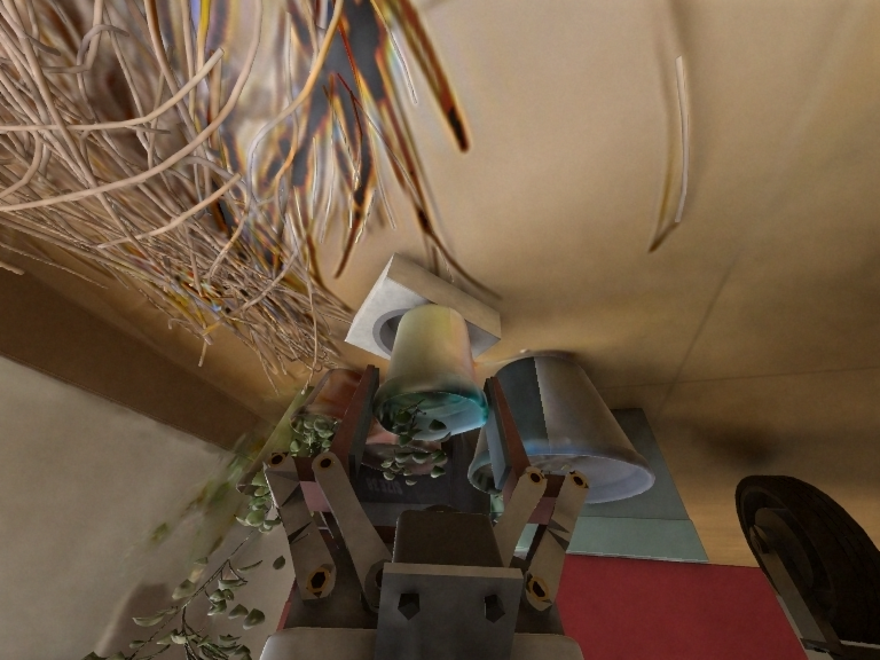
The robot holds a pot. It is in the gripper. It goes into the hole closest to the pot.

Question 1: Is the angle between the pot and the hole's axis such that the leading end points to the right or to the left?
left
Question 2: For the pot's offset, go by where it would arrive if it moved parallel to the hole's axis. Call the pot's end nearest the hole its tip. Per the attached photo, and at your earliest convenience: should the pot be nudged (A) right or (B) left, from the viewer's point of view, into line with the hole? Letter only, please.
B
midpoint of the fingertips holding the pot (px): [432, 376]
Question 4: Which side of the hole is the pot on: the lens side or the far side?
the lens side
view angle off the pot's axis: 47°
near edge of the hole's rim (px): [417, 315]
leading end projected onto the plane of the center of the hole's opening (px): [433, 322]
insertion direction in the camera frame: [0.09, -0.74, 0.67]
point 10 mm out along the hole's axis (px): [412, 348]
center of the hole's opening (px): [414, 339]
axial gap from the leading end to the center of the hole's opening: 3.9 mm
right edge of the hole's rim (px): [448, 345]
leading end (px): [432, 326]
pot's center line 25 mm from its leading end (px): [432, 353]
